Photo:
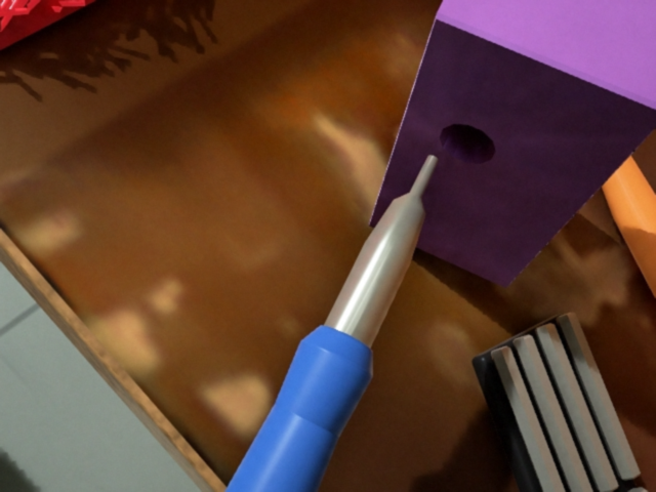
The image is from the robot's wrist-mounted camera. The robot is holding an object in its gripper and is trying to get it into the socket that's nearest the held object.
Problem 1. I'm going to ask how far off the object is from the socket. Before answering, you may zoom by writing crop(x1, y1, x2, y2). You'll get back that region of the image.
crop(310, 70, 560, 320)
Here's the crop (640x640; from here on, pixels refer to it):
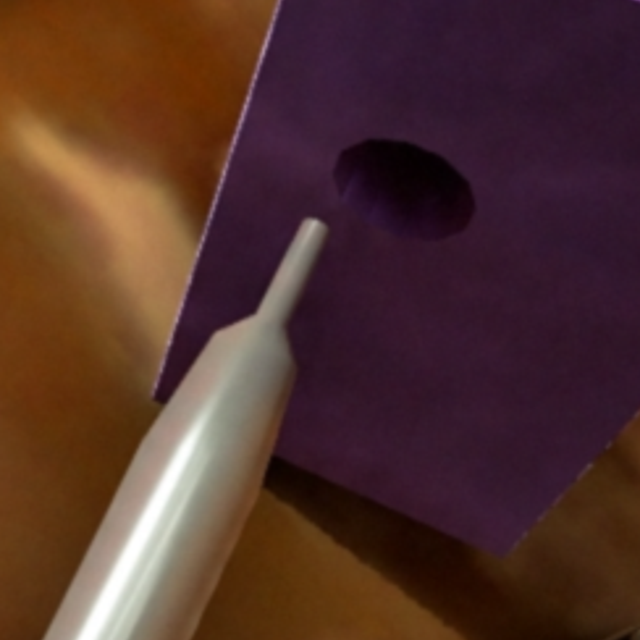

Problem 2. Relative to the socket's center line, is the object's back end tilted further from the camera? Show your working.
Leading end at [316, 227]
20 mm back along its center line: [156, 560]
If it were straight, that would be at [167, 542]
The difference has a component of 27.2 px further from the camera
At about 8.06 px/mm, that's 27.2 / 8.06 = 3.4 mm
Its back end leans asin(3.4 / 20) = 10° that way, so its leading end points nearer to the camera
Answer: yes

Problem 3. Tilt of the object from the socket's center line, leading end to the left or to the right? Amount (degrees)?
1° right

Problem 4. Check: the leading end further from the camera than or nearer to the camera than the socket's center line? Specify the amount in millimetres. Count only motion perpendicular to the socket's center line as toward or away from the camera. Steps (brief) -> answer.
Leading end at [316, 227], socket at [403, 191]
Gap along the axis ≈ 2.3 mm
Pushed straight in, it lands at [331, 195]
Its miss has a component of 32.0 px further from the camera
Scale that way ≈ 11.76 px/mm
Offset = 32.0 / 11.76 = 2.7 mm
Answer: 2.7 mm further
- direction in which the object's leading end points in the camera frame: [0.44, -0.86, 0.25]
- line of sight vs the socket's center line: 52°
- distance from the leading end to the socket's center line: 4.3 mm
